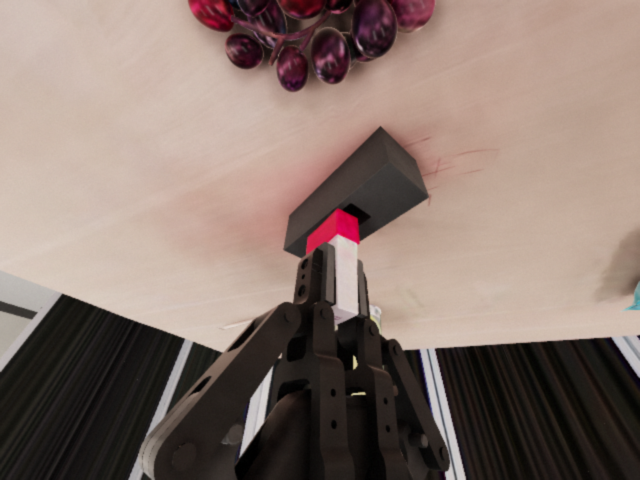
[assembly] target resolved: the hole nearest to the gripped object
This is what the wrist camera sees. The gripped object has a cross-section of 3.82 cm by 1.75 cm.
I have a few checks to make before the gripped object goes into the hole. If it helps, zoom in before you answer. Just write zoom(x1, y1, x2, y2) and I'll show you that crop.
zoom(280, 160, 400, 280)
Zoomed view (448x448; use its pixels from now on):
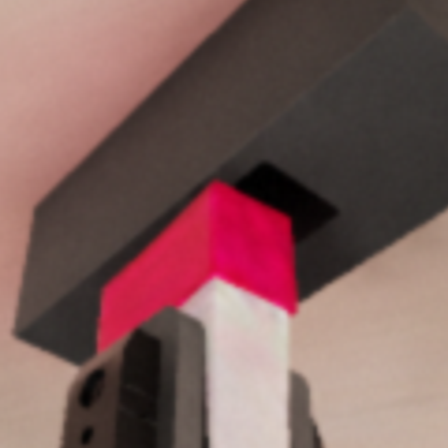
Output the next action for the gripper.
Turn the gripped object 6° clockwise, as seen from its rear end. Move the gripped object 6.7 mm to the right. Then guide it straight in.
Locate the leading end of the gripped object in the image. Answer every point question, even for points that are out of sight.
(192, 256)
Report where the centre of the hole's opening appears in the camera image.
(227, 244)
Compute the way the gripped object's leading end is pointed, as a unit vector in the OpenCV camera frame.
[0.05, -0.79, 0.61]
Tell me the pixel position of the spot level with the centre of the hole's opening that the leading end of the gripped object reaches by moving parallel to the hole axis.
(192, 244)
